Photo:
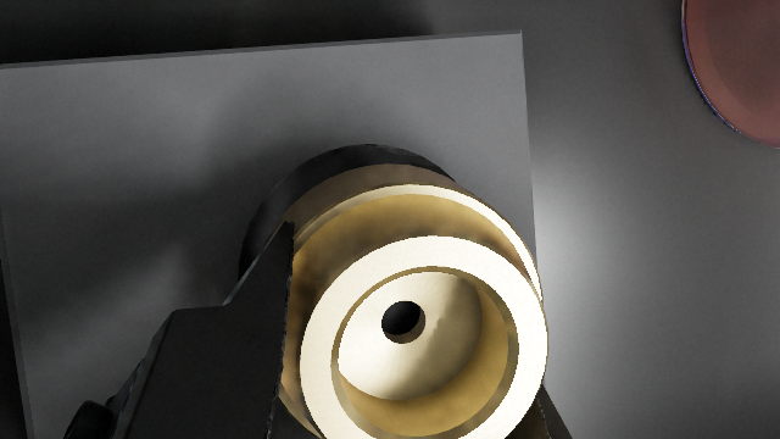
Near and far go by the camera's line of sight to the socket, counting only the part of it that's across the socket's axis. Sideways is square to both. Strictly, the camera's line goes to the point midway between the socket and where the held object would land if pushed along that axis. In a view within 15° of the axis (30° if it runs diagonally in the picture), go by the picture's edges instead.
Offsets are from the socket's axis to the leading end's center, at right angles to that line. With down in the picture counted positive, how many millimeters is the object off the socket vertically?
1.1 mm
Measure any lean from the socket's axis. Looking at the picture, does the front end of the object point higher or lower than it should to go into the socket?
higher
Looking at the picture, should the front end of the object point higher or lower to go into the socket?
lower
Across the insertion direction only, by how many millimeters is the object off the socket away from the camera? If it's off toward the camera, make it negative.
+1.9 mm
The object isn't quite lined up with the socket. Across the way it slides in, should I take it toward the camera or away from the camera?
toward
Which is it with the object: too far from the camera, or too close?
Too far from the camera, 1.9 mm.
